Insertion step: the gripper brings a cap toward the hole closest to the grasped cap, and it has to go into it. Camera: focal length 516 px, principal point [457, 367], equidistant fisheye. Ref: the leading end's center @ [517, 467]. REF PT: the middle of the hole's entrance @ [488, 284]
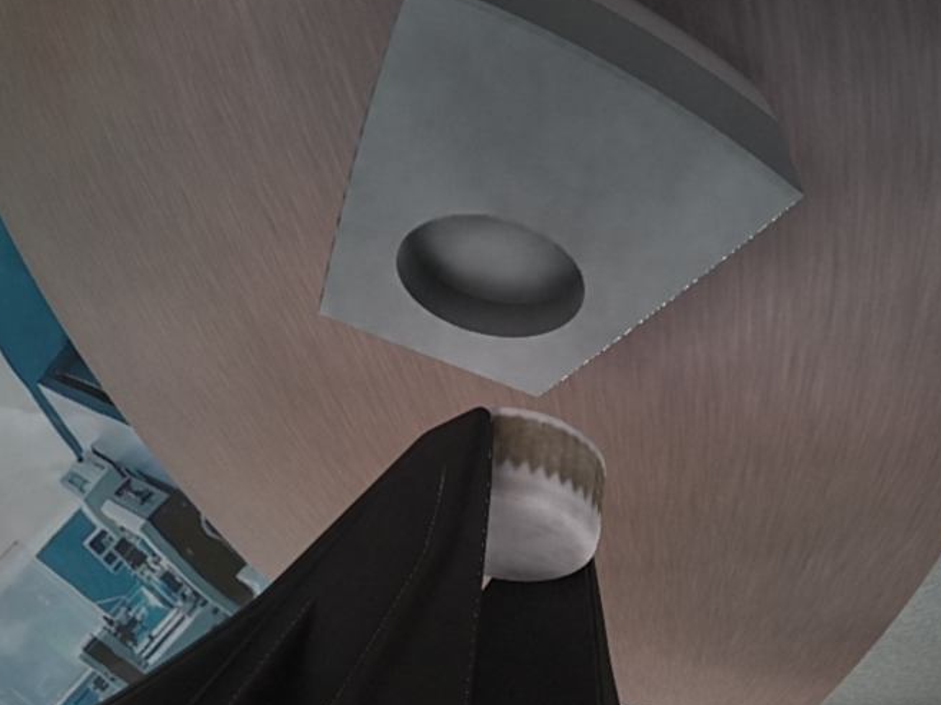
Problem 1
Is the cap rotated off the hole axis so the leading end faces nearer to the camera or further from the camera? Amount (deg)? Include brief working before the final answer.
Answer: If it were straight, the cap would be seen about 72° from end-on
It's seen about 54° from end-on
Its tail end leans 72 - 54 = 18° nearer to the camera, so its leading end points further from the camera
=> Further, 18 degrees
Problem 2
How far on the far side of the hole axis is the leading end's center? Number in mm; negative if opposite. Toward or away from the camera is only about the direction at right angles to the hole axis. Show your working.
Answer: Leading end at [517, 467], hole at [488, 284]
Gap along the axis ≈ 31.1 mm
Pushed straight in, it lands at [544, 318]
Its miss has a component of 22.0 px further from the camera
Scale that way ≈ 3.05 px/mm
Offset = 22.0 / 3.05 = 7.2 mm
=> 7.2
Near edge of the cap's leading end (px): [535, 410]
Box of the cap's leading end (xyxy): [431, 406, 605, 513]
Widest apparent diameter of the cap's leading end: 176 px
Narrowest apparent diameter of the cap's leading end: 105 px
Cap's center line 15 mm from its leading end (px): [501, 543]
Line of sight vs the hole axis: 53 degrees
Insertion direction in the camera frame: [0.23, -0.86, 0.46]
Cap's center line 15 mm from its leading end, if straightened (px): [499, 552]
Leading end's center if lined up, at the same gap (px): [449, 437]
